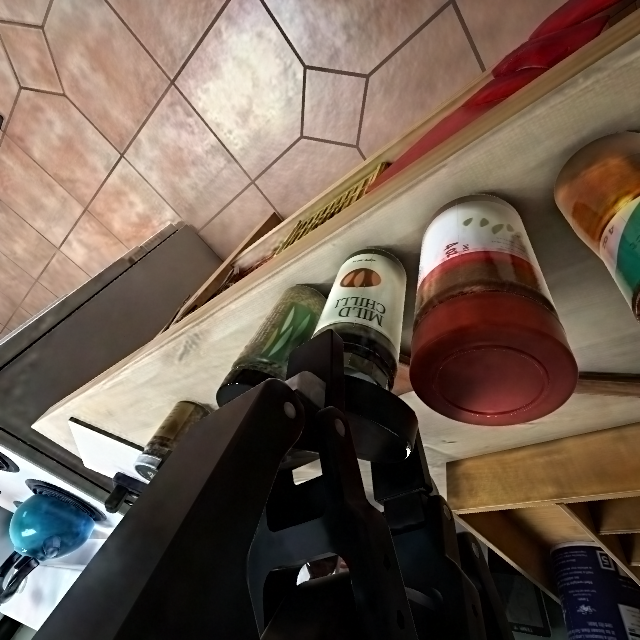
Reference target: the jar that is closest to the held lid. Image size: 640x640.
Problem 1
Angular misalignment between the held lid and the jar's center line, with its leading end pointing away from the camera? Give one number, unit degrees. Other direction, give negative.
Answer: -12
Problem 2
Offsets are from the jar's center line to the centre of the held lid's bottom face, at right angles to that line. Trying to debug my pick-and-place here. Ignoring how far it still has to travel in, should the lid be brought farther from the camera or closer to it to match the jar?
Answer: Farther
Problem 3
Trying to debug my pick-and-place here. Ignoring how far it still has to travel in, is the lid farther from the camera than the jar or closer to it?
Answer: Closer
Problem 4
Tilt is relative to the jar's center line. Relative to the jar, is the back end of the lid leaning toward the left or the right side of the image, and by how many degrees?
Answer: Toward the left side, 5 degrees
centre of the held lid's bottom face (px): [354, 407]
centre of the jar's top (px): [342, 394]
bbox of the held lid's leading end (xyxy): [296, 371, 418, 437]
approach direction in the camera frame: [0.25, -0.62, 0.74]
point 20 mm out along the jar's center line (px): [333, 429]
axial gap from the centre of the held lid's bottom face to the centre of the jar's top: 21.8 mm
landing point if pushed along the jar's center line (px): [363, 367]
